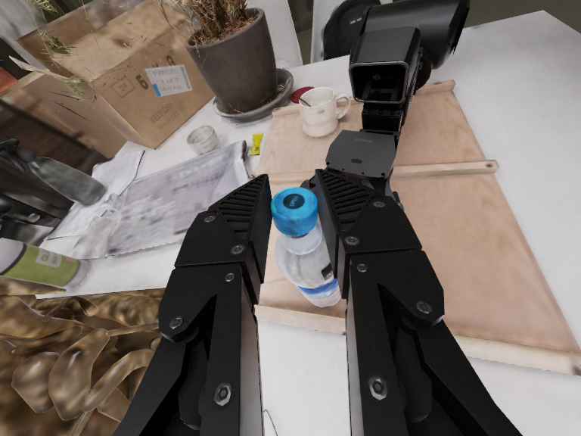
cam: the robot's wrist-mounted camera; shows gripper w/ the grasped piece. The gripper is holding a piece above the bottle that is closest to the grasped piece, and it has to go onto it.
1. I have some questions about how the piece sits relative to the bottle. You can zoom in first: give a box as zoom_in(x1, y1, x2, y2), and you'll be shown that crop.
zoom_in(250, 180, 350, 280)
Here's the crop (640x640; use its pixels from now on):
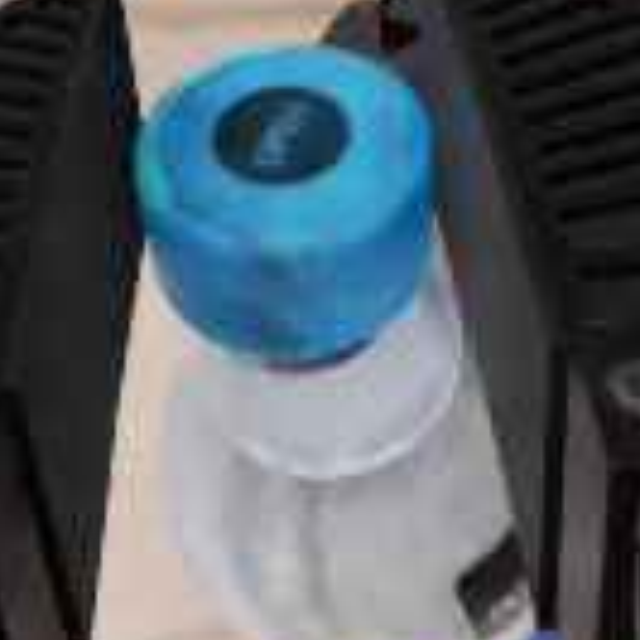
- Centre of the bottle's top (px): (303,288)
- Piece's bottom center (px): (292,244)
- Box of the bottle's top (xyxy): [199, 196, 410, 388]
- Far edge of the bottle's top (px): (269,206)
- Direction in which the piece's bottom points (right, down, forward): [0.09, 0.65, 0.76]
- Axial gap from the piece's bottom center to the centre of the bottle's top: 8.4 mm
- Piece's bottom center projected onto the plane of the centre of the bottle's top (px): (307,282)
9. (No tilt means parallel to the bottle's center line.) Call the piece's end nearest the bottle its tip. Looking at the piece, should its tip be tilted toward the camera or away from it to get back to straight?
away
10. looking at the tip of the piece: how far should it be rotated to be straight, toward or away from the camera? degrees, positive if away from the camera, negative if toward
+5.7°
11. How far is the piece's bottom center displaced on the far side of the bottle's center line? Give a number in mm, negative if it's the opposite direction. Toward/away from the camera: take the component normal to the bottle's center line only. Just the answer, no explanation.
0.5
